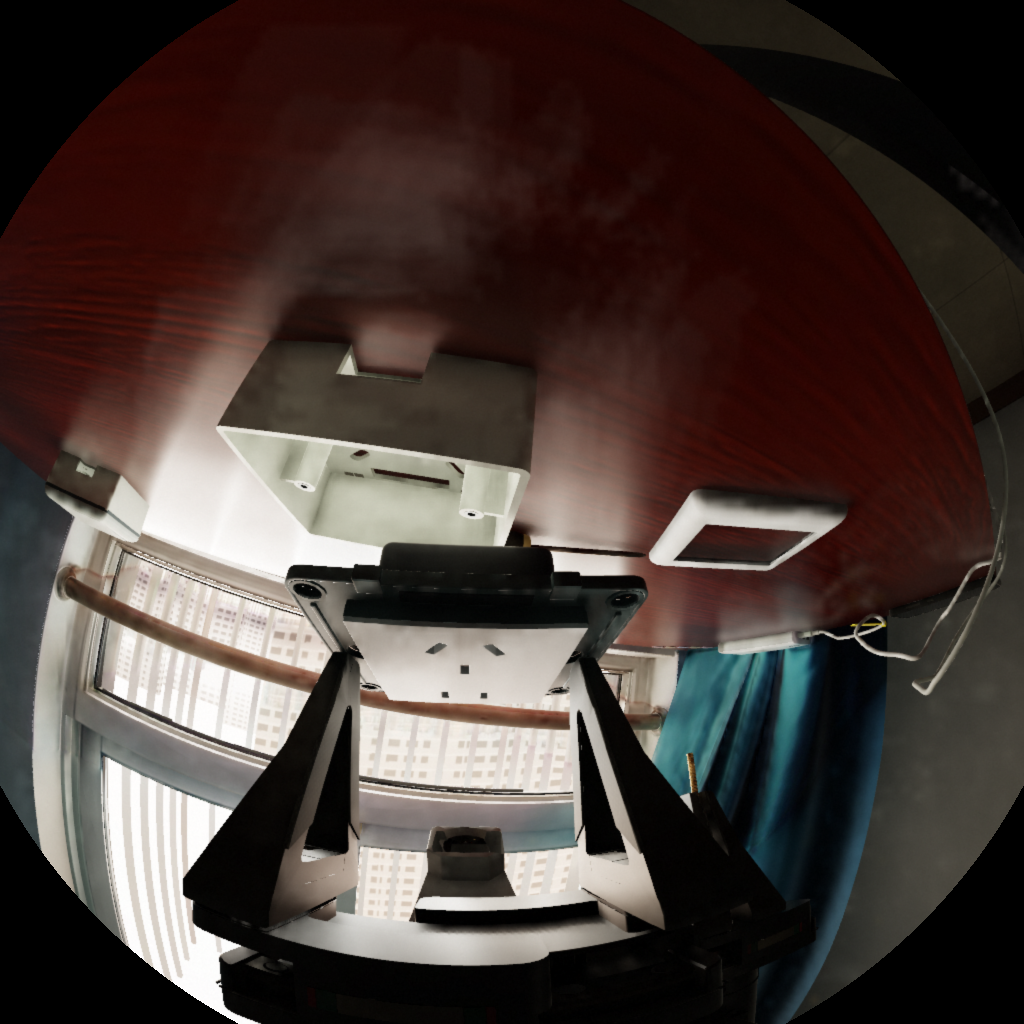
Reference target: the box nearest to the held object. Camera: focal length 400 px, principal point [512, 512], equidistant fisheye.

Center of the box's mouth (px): [379, 513]
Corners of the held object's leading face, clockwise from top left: [384, 537], [551, 543], [525, 627], [405, 623]
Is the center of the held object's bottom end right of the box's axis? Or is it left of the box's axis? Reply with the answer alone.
Right
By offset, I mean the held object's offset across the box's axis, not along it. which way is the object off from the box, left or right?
right
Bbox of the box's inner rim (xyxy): [221, 429, 522, 566]
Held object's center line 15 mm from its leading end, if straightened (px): [459, 637]
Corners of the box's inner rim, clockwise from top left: [221, 429], [522, 473], [491, 566], [309, 533]
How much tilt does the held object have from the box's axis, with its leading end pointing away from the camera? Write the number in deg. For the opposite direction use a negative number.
20
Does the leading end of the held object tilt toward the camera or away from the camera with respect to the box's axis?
Away
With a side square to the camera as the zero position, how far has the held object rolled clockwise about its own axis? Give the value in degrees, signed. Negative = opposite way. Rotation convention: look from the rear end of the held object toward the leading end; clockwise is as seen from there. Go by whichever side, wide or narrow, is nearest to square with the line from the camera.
0
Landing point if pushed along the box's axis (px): [475, 529]
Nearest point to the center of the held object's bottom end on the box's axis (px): [365, 573]
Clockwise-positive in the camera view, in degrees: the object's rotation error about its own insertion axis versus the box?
-2°
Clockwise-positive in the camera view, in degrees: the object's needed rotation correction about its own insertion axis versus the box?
2°
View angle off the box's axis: 70 degrees
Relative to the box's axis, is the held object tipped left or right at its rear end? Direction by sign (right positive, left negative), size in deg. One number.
4
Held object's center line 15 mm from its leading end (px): [465, 634]
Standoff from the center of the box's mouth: 21 mm
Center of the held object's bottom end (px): [466, 591]
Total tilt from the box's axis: 20 degrees
